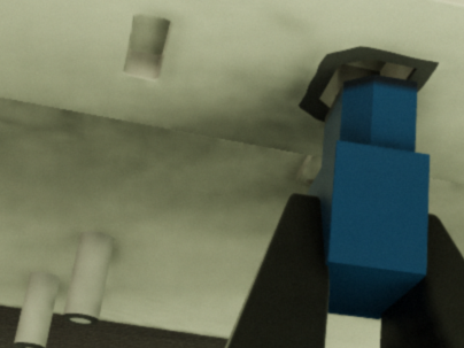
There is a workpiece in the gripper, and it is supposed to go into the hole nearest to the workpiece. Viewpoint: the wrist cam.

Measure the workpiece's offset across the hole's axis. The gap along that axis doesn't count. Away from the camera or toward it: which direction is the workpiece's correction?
Away from the camera.
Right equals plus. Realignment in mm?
-1 mm
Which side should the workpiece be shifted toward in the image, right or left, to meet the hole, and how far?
Left, 1 mm
